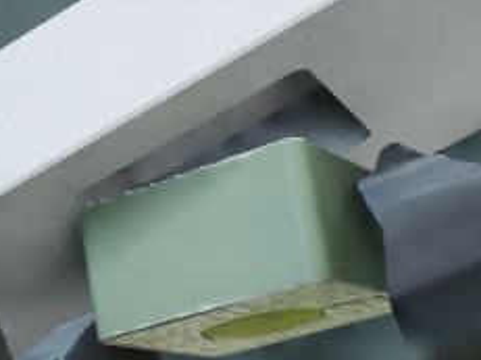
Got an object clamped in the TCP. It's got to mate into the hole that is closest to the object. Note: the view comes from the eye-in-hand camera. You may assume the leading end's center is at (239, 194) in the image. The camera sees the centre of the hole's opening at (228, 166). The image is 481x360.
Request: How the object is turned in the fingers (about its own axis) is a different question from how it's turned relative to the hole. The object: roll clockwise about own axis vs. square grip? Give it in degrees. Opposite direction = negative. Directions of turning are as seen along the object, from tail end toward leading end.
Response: -8
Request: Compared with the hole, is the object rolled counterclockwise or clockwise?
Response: counterclockwise
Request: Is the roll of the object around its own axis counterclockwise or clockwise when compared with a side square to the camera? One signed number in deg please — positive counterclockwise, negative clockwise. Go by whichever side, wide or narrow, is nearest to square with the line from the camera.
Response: 25
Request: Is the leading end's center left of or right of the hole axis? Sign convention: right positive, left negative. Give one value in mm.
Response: -0.3
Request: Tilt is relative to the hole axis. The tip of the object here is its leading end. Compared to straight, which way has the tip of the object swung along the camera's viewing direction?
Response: Toward the camera
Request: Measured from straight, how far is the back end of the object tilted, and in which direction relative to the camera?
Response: 3°, away from the camera
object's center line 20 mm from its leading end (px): (263, 319)
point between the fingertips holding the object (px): (248, 252)
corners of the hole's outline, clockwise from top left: (63, 201), (305, 64), (374, 135), (168, 246)
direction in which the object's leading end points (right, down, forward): [-0.16, -0.95, 0.26]
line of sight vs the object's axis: 74°
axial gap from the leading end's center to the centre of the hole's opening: 5.0 mm
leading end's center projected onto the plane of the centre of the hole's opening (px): (227, 166)
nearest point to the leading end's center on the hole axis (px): (241, 193)
